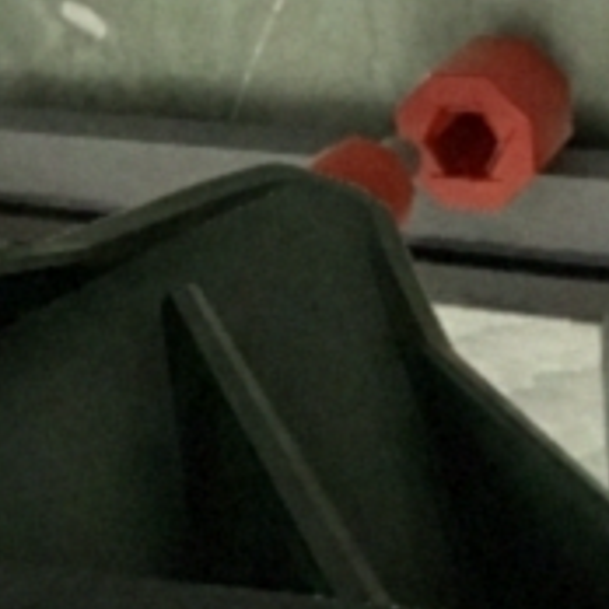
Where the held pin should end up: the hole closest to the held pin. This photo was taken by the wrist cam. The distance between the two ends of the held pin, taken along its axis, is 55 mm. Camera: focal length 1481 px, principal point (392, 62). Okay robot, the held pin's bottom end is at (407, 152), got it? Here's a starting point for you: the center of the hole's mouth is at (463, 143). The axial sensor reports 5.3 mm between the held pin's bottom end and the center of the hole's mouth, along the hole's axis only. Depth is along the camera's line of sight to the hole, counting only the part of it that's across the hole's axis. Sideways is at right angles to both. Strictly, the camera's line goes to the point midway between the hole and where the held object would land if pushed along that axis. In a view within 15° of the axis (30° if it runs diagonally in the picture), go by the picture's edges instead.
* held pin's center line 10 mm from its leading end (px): (375, 180)
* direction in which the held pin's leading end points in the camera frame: [0.39, -0.26, 0.88]
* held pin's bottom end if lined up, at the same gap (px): (447, 159)

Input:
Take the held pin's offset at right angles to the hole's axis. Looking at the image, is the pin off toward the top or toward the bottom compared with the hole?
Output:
It's off toward the top of the image.

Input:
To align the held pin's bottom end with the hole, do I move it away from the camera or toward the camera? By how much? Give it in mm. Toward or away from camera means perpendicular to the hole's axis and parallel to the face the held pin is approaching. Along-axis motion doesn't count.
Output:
3 mm toward

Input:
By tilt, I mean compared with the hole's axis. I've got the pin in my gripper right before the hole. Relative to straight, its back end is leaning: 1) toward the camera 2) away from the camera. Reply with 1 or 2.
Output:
1

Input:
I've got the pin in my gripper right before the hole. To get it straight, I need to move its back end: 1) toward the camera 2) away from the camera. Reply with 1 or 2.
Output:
2
